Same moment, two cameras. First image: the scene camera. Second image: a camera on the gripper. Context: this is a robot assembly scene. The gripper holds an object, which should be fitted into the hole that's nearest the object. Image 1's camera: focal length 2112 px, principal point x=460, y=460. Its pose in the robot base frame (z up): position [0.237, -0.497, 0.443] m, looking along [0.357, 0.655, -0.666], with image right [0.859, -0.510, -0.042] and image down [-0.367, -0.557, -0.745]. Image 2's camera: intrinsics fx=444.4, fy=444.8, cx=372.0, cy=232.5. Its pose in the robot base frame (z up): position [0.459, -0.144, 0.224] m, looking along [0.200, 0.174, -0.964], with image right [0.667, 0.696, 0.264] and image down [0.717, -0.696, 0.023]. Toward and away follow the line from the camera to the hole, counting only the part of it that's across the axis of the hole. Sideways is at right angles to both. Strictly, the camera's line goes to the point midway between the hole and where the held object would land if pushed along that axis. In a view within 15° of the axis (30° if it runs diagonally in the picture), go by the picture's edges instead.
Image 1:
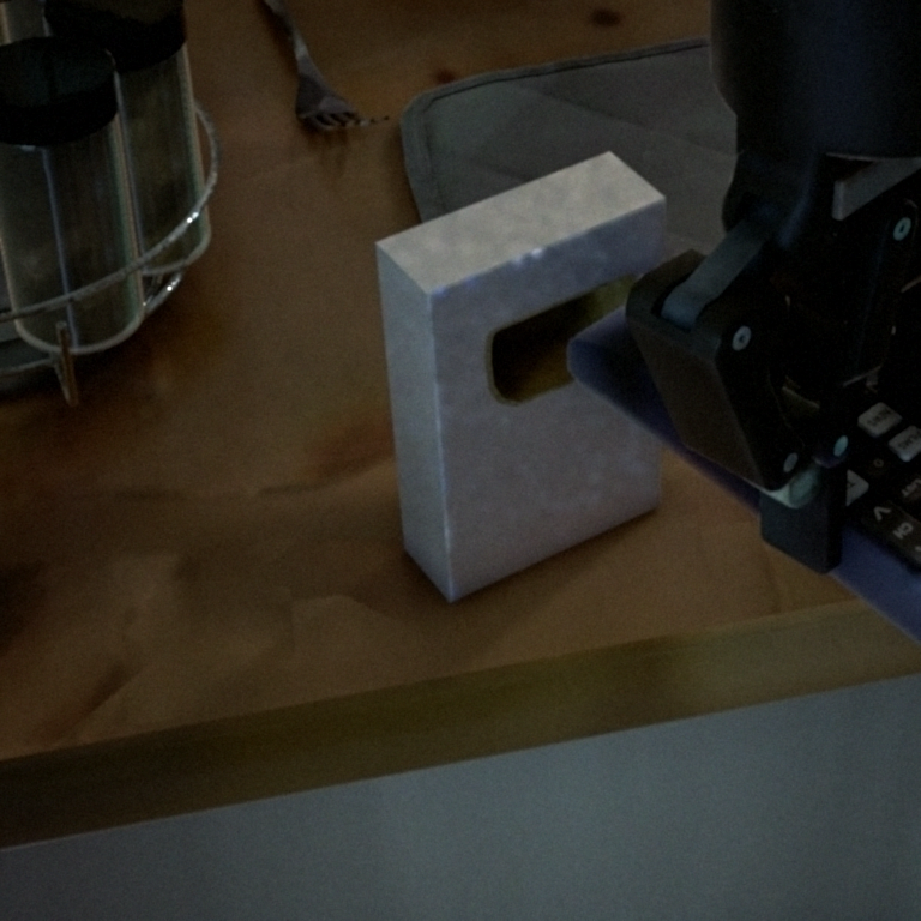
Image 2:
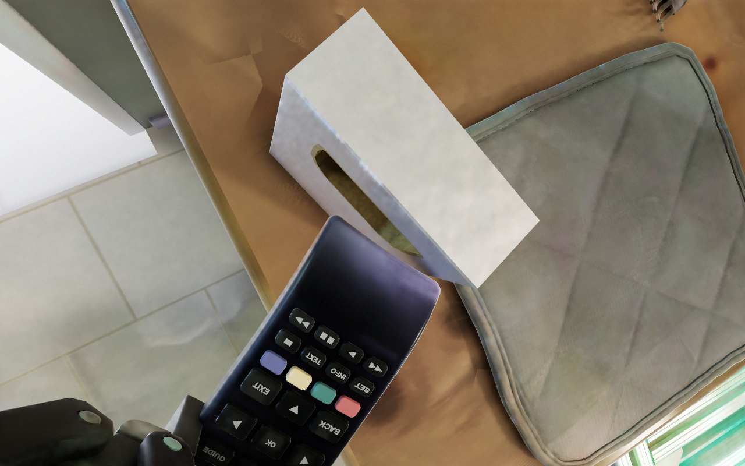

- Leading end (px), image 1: x=618, y=318
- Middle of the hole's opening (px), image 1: x=561, y=344
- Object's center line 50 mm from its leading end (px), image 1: x=753, y=420
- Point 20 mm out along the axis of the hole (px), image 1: x=601, y=383
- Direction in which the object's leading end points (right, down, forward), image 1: [-0.68, -0.57, 0.47]
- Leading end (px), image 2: x=387, y=247
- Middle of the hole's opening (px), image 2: x=361, y=204
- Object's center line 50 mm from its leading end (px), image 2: x=300, y=372
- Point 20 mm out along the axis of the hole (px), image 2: x=318, y=246
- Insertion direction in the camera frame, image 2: [0.70, -0.70, 0.17]
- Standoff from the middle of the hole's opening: 4 mm
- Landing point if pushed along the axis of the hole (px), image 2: x=397, y=238
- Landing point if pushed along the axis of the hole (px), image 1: x=609, y=310
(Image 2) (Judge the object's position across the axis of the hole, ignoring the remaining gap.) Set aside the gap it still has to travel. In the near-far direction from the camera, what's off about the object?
It's too near the camera.
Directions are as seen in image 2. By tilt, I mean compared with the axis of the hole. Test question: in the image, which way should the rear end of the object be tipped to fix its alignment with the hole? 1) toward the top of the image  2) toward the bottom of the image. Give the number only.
1
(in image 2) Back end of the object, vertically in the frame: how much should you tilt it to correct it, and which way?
10.1°, up
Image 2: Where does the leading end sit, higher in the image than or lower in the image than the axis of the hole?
Lower
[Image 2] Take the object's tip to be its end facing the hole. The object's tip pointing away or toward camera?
toward
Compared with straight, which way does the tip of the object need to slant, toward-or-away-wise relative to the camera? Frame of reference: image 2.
Away from the camera
